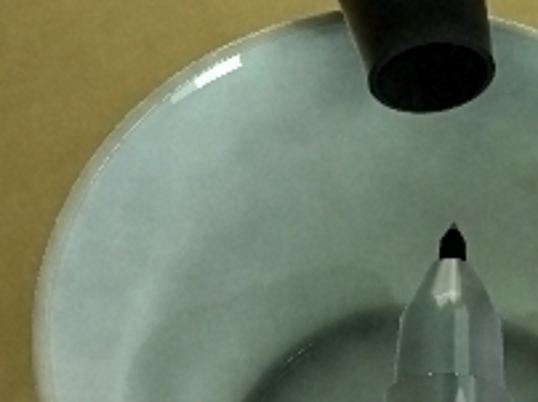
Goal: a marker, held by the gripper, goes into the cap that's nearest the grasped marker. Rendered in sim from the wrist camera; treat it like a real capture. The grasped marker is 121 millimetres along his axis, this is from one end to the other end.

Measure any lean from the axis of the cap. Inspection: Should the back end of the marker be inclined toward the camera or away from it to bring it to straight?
The back end should be inclined 4° away from the camera.
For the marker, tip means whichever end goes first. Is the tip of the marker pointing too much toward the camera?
No
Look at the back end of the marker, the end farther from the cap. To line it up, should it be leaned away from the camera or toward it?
Away
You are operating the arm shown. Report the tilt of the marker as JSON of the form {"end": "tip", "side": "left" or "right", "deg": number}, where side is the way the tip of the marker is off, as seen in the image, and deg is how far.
{"end": "tip", "side": "right", "deg": 10}
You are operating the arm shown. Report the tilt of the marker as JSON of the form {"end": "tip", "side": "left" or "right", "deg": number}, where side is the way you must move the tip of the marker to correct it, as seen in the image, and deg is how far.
{"end": "tip", "side": "left", "deg": 10}
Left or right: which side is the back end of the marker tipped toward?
Left
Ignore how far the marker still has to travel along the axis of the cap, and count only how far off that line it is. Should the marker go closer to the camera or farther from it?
Closer
